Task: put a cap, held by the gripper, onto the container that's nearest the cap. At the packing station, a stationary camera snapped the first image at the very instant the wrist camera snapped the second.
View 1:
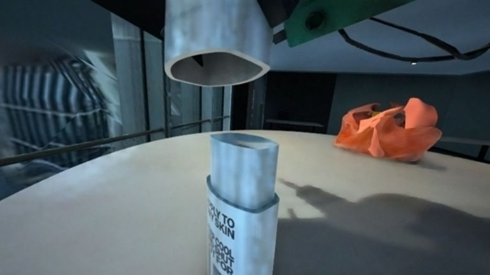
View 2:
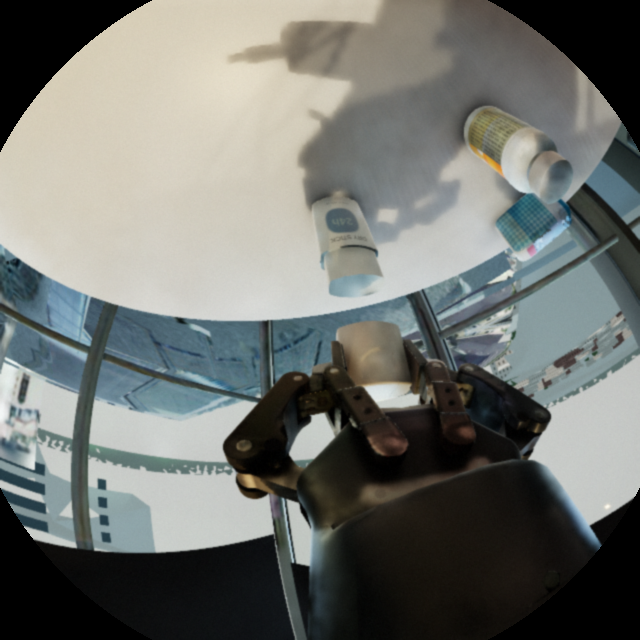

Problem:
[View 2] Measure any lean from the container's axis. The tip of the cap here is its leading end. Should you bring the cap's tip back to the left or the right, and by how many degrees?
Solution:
The left, 3°

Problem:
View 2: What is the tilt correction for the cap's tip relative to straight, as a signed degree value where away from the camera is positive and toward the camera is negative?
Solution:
-7°

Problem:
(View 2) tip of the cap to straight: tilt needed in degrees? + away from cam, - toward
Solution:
-7°

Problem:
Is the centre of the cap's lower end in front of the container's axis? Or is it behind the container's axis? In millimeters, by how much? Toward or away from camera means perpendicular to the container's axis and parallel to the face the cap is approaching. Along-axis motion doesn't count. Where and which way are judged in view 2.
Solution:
20 mm behind
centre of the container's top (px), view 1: [241, 138]
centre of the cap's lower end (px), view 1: [211, 75]
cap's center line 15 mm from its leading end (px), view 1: [213, 33]
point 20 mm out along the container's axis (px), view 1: [242, 98]
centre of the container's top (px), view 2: [356, 286]
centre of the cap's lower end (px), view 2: [367, 333]
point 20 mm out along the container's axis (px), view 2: [362, 310]
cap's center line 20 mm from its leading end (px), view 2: [371, 358]
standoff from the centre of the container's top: 27 mm
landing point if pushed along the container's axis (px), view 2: [359, 302]
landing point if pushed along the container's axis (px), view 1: [211, 145]

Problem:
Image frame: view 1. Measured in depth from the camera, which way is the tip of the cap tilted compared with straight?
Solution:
Toward the camera

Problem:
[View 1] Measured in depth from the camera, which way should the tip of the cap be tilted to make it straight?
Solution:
Away from the camera
